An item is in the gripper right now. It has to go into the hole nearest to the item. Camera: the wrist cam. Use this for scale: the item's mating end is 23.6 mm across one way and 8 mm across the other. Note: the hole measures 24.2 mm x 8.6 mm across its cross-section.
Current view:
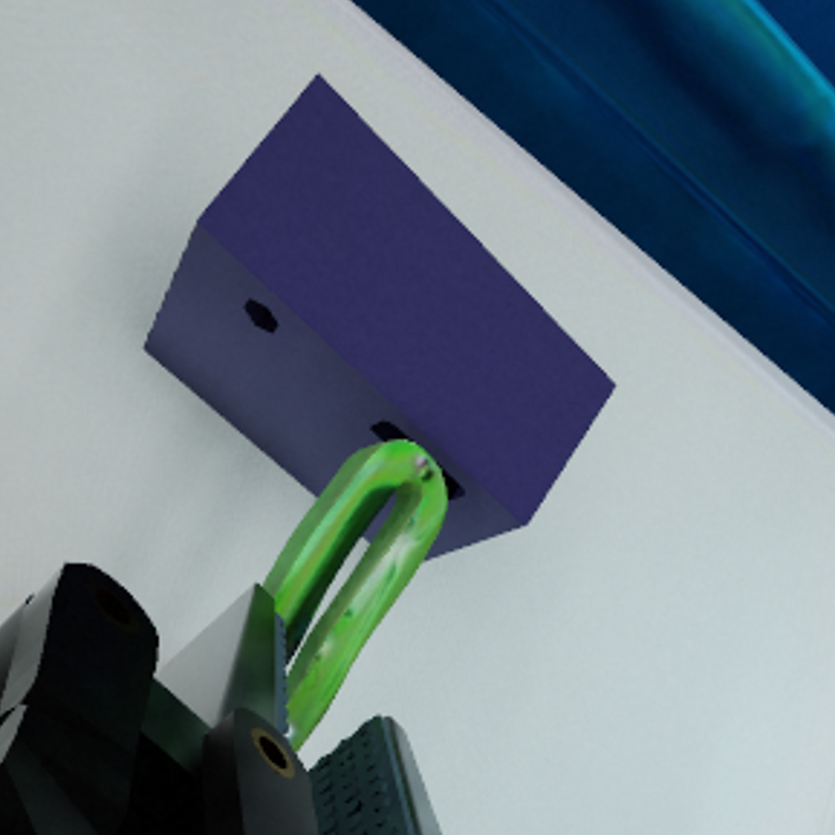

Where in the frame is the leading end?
[420, 458]
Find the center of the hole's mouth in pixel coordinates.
[419, 460]
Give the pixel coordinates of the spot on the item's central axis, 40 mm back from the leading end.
[316, 617]
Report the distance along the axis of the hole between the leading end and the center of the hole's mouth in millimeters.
6.3 mm
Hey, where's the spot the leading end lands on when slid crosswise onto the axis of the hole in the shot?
[403, 483]
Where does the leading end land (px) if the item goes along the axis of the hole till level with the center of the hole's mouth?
[437, 434]
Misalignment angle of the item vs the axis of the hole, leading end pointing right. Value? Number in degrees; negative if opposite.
-1
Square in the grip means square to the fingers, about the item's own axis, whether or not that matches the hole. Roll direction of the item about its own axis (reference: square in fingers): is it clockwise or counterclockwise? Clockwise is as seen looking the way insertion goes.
Clockwise
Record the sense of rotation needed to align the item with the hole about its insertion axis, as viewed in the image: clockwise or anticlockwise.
anticlockwise
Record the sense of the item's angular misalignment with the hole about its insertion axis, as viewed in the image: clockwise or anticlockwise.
clockwise
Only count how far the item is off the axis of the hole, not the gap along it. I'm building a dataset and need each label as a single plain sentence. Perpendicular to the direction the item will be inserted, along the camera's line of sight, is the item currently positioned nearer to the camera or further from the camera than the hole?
It is positioned nearer to the camera.
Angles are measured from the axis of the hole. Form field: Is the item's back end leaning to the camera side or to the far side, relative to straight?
The back end leans 3° to the camera side.
